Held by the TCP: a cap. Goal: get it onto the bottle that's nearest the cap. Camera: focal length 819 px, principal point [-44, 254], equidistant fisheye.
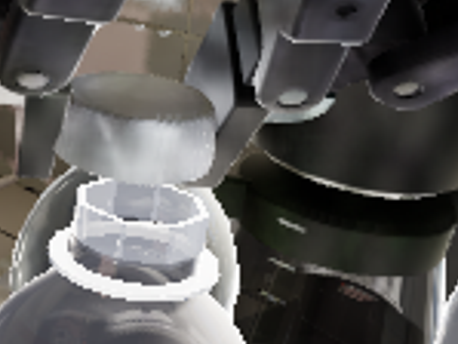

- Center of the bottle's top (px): [142, 200]
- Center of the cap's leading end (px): [131, 151]
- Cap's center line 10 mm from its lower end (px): [138, 101]
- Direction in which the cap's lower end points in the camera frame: [-0.03, 0.86, 0.50]
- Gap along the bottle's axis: 6 mm
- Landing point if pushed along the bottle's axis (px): [127, 182]
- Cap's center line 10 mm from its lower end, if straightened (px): [138, 99]
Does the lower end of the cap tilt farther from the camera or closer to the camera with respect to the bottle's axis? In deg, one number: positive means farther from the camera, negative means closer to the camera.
4
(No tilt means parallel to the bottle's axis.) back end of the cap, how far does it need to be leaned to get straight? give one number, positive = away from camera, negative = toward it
+4°
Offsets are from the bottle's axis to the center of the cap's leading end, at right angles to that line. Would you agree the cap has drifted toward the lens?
No
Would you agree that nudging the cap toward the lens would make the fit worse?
No
